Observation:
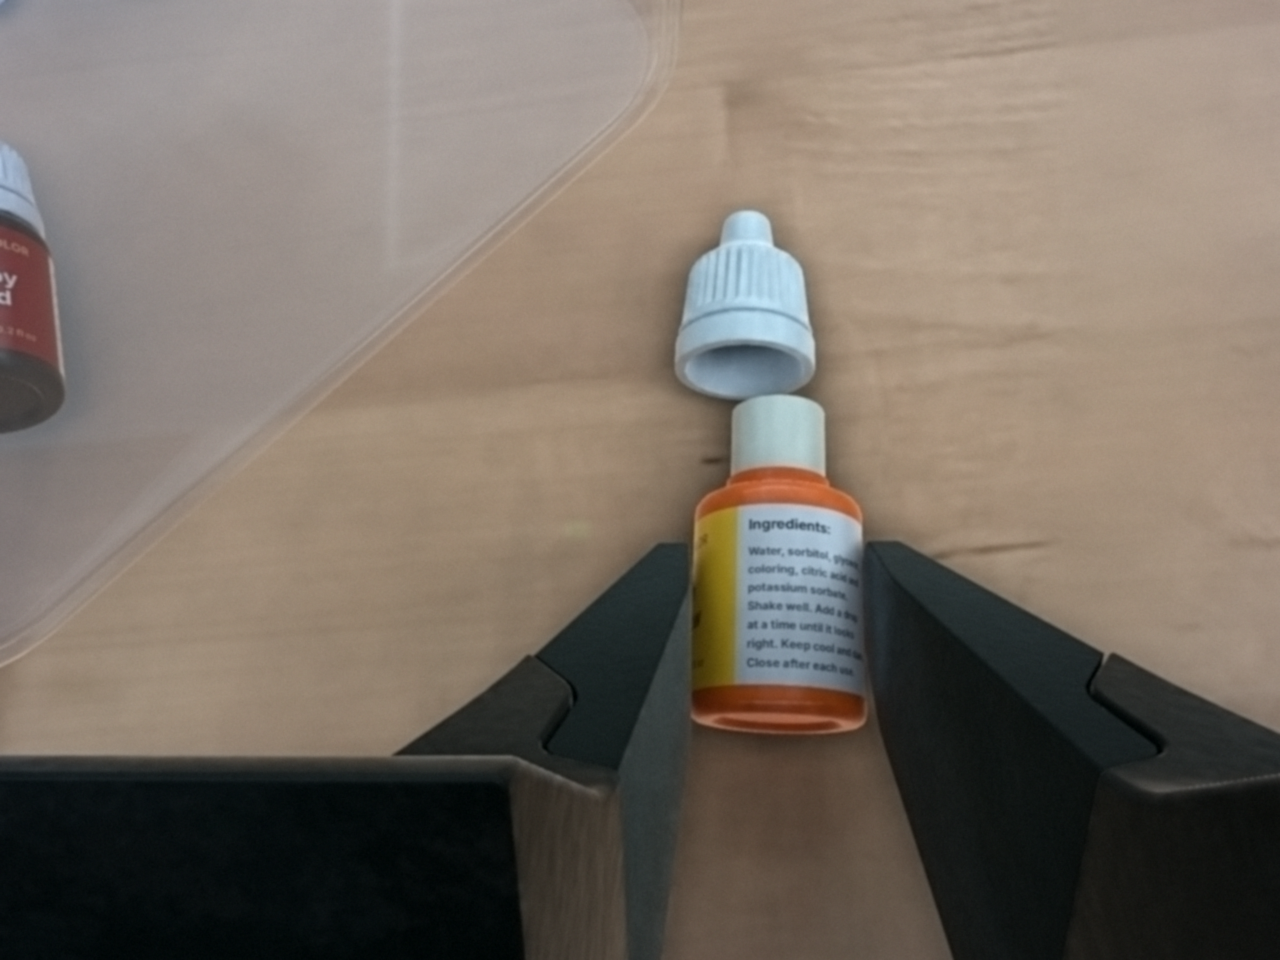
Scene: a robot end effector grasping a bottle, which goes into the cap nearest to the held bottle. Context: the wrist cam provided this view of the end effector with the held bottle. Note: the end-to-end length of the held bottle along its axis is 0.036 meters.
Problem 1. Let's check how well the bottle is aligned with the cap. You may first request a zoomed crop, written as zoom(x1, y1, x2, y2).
zoom(540, 230, 1030, 720)
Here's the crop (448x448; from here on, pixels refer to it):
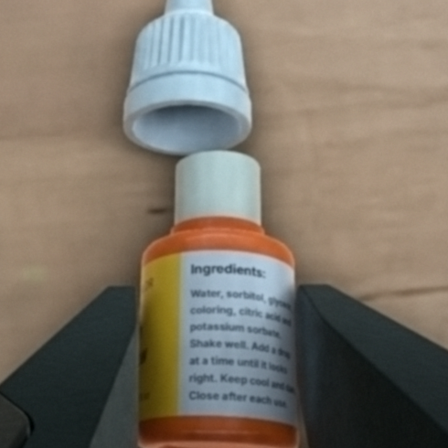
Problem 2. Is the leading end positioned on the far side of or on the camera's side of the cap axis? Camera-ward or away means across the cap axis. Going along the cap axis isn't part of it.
camera's side
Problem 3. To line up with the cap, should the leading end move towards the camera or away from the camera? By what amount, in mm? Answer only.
2 mm away
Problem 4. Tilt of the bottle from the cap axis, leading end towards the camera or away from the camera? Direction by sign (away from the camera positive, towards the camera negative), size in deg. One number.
1
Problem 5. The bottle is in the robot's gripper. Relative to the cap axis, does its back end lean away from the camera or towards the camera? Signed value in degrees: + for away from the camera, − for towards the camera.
-1
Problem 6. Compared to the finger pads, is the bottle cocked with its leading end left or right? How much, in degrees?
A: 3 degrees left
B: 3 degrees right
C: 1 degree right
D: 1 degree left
B
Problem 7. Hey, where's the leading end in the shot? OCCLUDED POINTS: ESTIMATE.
(217, 168)
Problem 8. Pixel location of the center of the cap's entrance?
(186, 129)
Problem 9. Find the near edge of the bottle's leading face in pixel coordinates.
(218, 150)
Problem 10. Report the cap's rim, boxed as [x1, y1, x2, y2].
[133, 104, 240, 151]
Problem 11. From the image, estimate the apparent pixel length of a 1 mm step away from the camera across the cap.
3.3
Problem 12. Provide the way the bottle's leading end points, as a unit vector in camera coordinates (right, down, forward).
[0.05, -0.94, 0.35]
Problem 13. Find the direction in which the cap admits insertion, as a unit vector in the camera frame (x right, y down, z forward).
[0.05, -0.94, 0.33]
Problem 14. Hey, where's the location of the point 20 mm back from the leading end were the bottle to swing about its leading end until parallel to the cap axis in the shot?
(216, 318)
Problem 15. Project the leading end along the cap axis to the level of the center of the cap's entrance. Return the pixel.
(217, 123)
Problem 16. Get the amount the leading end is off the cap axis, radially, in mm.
4
